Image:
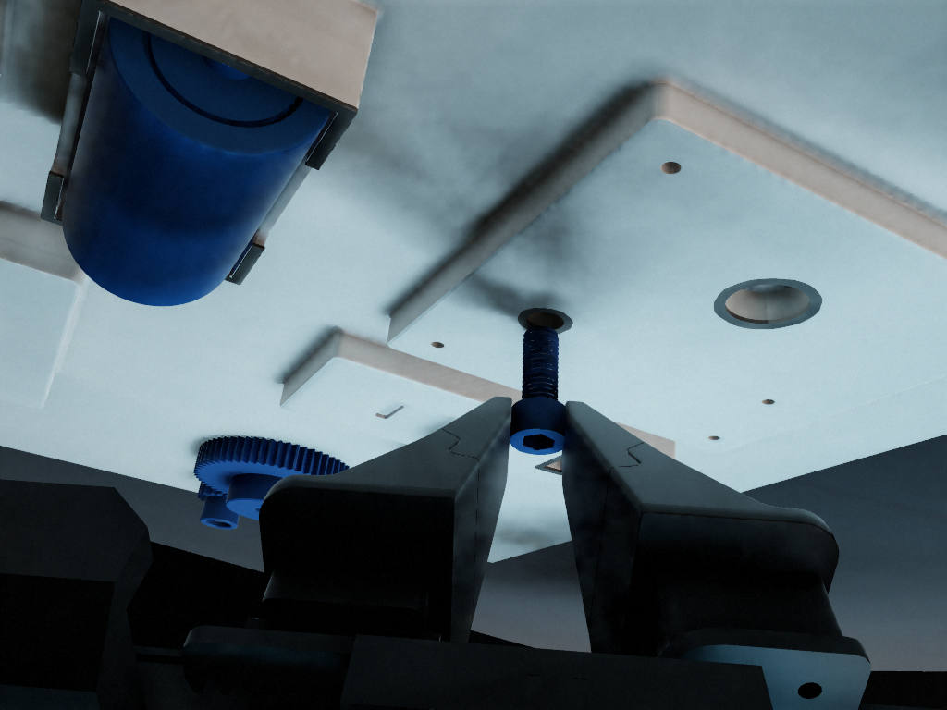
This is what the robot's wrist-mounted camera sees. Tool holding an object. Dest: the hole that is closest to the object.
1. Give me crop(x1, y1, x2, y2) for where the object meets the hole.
crop(410, 290, 620, 500)
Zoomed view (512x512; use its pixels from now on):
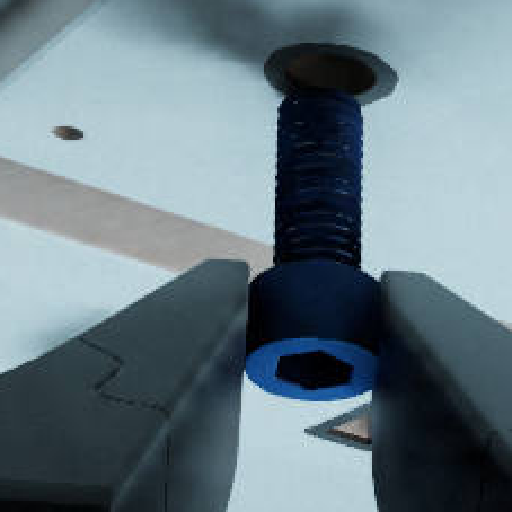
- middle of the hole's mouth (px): (330, 75)
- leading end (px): (320, 110)
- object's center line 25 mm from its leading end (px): (314, 341)
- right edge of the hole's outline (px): (377, 80)
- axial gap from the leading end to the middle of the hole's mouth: 0.002 m
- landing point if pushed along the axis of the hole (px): (322, 93)
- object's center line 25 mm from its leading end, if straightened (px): (298, 354)
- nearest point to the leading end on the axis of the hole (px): (328, 93)
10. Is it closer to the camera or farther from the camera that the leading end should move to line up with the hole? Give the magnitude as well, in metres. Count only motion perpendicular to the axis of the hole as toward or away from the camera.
closer, 0.004 m
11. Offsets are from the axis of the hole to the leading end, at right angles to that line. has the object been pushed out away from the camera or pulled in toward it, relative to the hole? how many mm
pushed out away from the camera, 4 mm
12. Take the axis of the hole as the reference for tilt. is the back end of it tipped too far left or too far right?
right
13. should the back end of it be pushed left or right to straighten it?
left
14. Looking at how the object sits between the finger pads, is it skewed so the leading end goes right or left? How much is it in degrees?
left, 1°
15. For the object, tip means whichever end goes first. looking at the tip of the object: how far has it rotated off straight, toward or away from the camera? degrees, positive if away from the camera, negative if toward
+7°
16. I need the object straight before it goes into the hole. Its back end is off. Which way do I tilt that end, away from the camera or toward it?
Away from the camera.
